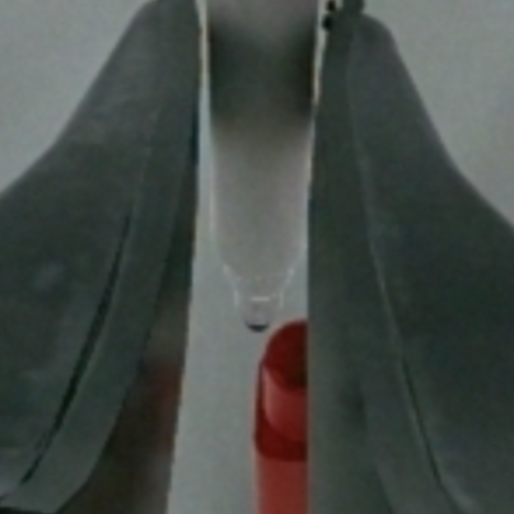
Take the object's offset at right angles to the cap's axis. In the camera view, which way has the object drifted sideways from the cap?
To the left
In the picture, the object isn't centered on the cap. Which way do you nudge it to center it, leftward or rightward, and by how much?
Rightward, 5.0 mm
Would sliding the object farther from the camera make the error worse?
No
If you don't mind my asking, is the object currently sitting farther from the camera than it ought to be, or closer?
closer
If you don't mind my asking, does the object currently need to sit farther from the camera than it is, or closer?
farther
